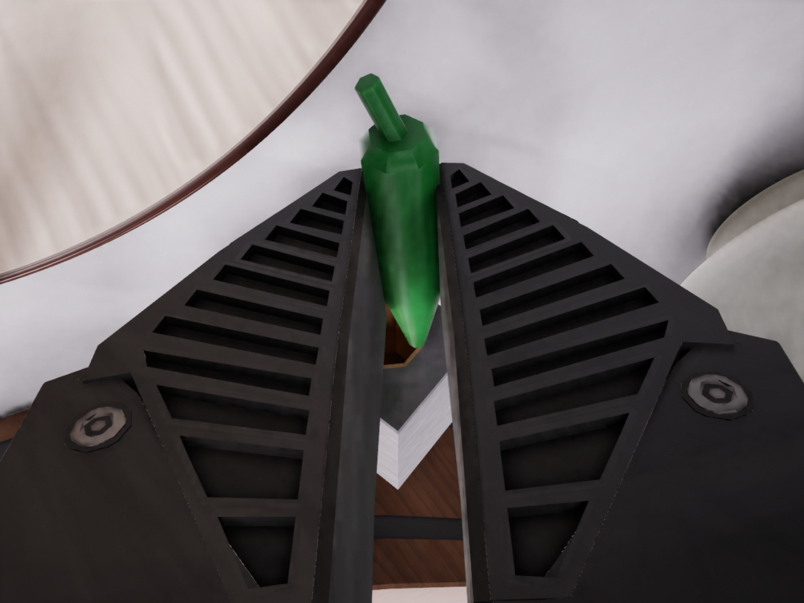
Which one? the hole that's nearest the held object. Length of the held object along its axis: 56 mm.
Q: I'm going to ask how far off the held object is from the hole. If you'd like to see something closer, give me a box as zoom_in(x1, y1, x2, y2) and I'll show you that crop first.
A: zoom_in(270, 170, 550, 450)
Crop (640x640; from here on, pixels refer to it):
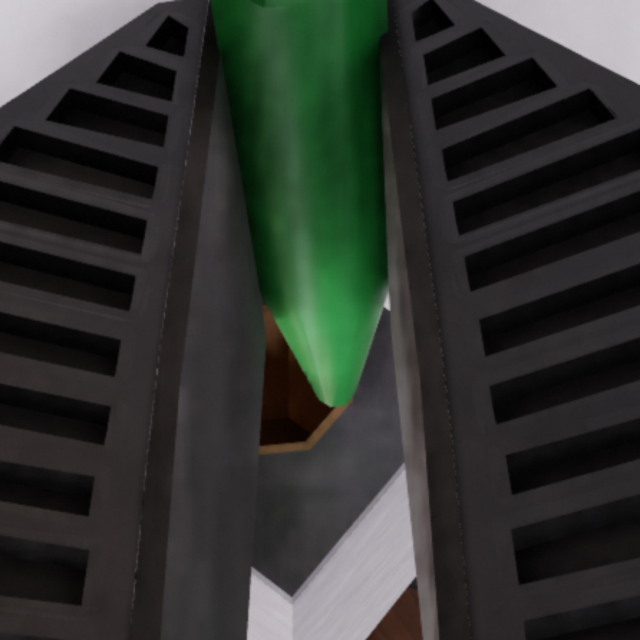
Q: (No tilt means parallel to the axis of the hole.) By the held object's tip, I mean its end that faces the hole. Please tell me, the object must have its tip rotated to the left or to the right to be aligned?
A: To the left.
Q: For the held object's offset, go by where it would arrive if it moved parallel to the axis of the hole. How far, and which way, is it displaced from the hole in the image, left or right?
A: 5.8 mm right
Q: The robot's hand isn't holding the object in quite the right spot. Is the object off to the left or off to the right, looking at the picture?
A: It's off to the right.
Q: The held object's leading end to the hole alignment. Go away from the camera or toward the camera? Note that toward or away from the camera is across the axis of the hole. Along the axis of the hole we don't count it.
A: Away
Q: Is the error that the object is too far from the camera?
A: No
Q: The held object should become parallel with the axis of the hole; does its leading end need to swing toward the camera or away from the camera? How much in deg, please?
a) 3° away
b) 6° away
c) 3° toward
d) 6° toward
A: b
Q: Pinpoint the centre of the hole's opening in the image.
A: (266, 377)
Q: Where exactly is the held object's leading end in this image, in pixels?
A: (336, 393)
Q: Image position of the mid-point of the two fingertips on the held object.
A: (315, 186)
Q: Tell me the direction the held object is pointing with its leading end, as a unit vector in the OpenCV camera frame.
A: [0.07, 0.60, 0.80]
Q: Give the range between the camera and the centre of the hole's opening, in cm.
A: 12.8 cm
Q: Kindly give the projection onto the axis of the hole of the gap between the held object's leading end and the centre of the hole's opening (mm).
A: 3.9 mm
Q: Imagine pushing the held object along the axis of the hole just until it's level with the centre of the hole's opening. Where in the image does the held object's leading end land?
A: (334, 414)
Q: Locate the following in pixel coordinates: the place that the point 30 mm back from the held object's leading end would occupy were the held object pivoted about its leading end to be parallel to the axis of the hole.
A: (347, 175)
